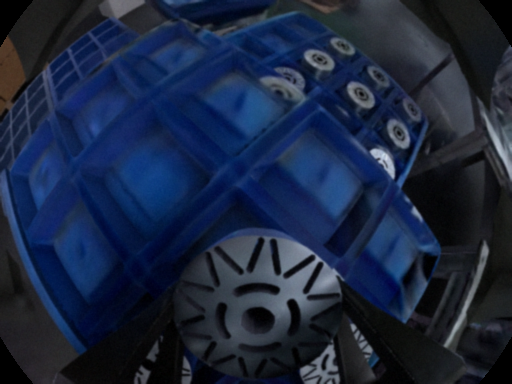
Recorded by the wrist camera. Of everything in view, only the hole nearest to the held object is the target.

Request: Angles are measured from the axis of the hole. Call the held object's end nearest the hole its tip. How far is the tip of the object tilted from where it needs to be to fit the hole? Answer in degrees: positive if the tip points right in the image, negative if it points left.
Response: +6°
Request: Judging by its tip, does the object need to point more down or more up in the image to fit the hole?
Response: down
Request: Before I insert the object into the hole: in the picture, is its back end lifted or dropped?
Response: Dropped
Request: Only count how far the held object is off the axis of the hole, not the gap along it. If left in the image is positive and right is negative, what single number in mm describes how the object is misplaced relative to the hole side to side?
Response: -9.7 mm
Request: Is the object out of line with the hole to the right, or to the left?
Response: right
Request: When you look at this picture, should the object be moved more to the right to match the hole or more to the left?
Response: left
